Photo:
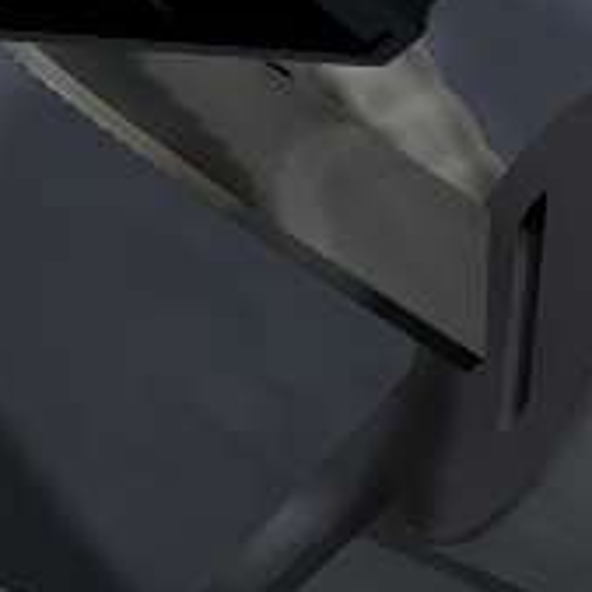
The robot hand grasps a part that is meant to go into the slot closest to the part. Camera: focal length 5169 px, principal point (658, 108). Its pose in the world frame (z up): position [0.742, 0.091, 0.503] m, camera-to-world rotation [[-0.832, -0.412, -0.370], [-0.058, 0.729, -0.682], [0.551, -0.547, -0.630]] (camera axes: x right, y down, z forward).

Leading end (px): (485, 293)
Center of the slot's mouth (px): (523, 310)
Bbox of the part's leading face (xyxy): [474, 206, 496, 384]
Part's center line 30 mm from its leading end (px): (159, 108)
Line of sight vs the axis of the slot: 69°
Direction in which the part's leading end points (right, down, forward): [0.80, 0.47, 0.38]
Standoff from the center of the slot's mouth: 2 mm
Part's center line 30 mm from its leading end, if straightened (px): (144, 132)
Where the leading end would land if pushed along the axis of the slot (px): (501, 301)
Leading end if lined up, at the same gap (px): (506, 302)

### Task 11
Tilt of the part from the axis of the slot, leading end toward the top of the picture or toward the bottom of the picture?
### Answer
Down

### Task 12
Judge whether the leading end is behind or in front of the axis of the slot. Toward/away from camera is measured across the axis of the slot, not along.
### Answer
Behind

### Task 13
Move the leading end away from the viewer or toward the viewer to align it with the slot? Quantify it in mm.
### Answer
Toward, 5 mm

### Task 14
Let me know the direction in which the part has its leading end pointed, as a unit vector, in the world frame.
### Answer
[-1.00, 0.04, -0.06]

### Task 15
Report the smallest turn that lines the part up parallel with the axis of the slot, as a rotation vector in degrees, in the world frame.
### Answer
[0, 3, 2]

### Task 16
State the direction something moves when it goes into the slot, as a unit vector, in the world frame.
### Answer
[-1.00, 0.00, 0.00]

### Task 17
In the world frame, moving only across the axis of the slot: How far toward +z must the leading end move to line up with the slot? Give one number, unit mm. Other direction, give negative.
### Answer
+4

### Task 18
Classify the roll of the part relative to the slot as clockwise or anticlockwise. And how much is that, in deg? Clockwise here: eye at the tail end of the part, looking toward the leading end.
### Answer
Anticlockwise, 13°

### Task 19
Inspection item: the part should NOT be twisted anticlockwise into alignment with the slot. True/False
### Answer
True
